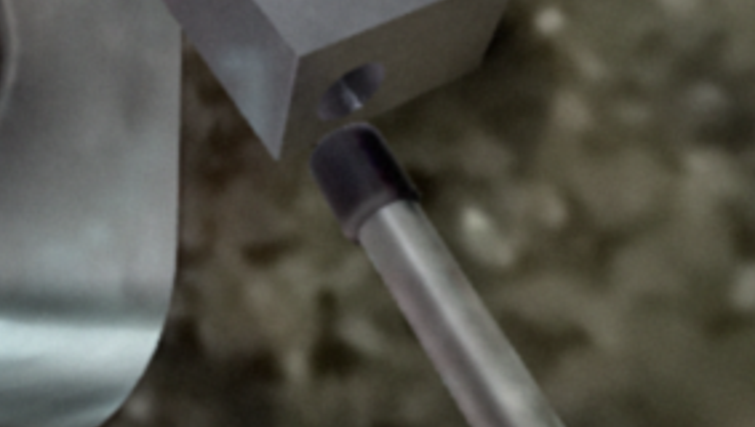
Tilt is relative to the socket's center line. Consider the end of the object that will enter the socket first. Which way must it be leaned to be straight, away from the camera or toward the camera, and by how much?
Toward the camera, 11°
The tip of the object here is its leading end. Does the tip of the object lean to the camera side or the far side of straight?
It leans to the far side, by 11°.
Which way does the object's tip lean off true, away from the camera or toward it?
Away
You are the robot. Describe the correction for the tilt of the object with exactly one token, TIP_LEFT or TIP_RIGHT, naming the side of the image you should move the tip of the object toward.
TIP_LEFT
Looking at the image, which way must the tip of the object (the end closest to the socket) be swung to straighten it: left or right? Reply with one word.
left
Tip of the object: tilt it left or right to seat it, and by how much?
Left by 5°
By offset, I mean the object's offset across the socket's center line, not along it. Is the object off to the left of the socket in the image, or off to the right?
It's off to the left.
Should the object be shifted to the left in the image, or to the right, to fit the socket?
It should be shifted to the right.
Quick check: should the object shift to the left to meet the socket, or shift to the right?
It should shift to the right.
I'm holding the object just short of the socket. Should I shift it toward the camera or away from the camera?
I should shift it away from the camera.
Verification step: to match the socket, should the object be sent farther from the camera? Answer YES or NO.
YES
